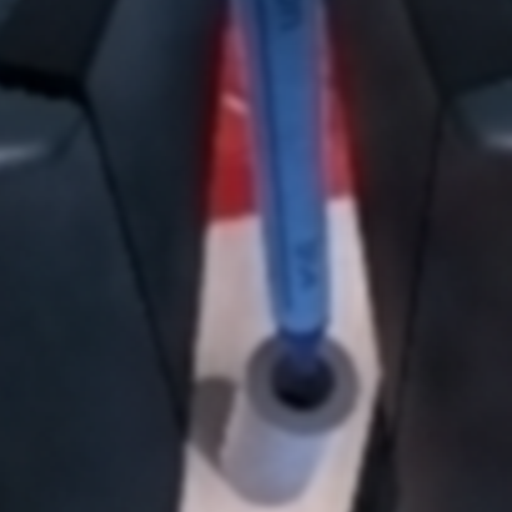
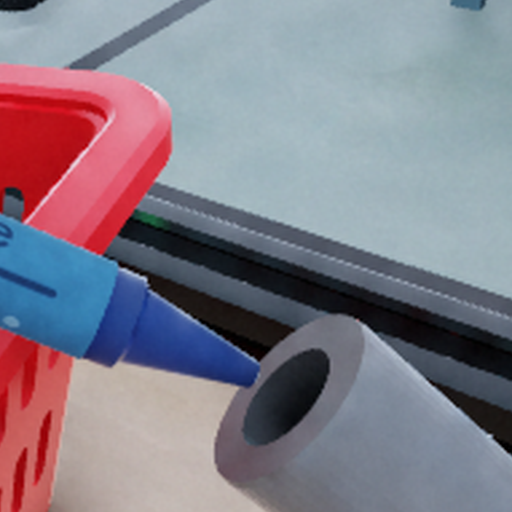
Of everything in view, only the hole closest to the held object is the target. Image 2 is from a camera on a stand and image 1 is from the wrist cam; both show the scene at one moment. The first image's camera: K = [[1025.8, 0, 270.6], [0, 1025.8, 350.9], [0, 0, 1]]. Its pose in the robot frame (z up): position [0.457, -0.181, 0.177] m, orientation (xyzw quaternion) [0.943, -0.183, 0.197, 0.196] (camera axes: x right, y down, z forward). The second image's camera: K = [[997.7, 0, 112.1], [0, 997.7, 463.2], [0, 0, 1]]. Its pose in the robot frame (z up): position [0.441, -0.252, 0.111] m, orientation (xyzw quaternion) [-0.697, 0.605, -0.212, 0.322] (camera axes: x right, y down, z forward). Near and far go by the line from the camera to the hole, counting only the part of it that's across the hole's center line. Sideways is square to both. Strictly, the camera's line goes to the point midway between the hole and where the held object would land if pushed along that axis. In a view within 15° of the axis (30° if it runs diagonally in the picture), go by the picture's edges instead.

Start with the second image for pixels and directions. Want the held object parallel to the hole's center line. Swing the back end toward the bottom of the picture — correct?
No
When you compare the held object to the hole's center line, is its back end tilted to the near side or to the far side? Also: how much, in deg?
Far side, 7°
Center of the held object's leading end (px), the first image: (306,370)
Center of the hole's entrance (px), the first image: (302,380)
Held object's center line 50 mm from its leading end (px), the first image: (283,81)
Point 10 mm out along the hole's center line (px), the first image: (314,352)
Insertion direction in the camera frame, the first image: [-0.13, 0.39, 0.91]
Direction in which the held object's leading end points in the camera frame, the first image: [0.07, 0.59, 0.80]
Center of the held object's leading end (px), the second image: (257,377)
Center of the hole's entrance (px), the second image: (284,397)
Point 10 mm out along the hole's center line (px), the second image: (194,323)
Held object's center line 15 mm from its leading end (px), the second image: (85,306)
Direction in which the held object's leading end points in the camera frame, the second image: [0.92, 0.35, 0.20]
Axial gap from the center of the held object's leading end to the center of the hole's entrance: 2.8 mm
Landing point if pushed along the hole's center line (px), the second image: (282,397)
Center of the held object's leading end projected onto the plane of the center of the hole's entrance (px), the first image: (302,377)
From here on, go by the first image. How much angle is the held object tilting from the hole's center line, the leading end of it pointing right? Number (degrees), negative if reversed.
15
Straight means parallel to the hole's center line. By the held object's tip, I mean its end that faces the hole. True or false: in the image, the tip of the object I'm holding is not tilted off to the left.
True
